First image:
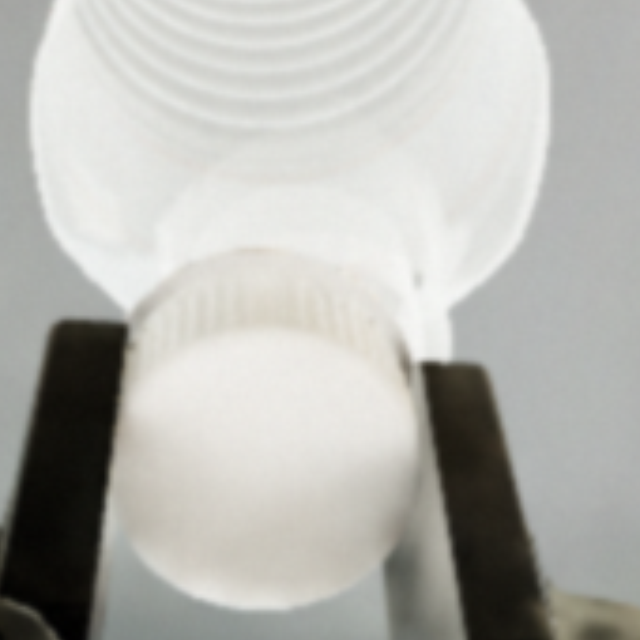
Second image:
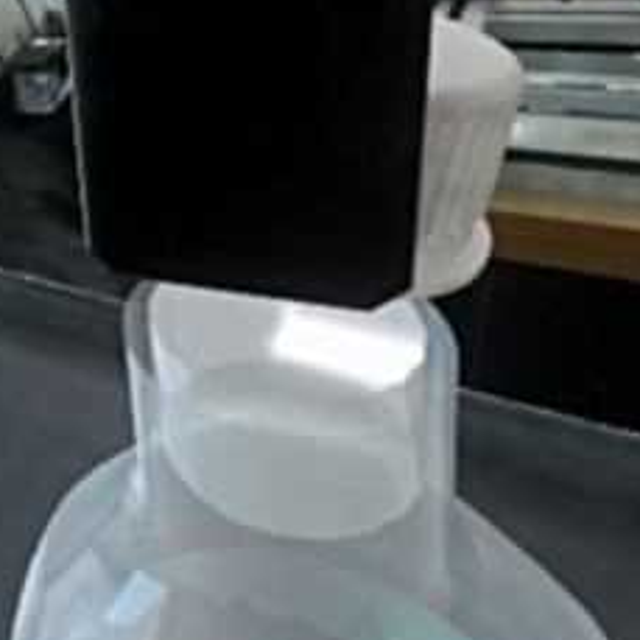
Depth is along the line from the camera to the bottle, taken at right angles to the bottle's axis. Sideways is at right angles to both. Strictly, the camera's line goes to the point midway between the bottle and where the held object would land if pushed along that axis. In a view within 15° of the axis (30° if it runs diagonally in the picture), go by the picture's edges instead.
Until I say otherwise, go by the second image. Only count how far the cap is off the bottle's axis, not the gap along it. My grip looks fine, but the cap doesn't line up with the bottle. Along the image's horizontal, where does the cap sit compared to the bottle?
To the right of it.
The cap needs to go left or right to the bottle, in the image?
Left
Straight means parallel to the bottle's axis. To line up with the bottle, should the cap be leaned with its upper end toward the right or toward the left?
Its upper end should be leaned toward the left.
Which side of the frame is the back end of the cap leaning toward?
Right
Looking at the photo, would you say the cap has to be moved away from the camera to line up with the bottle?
No
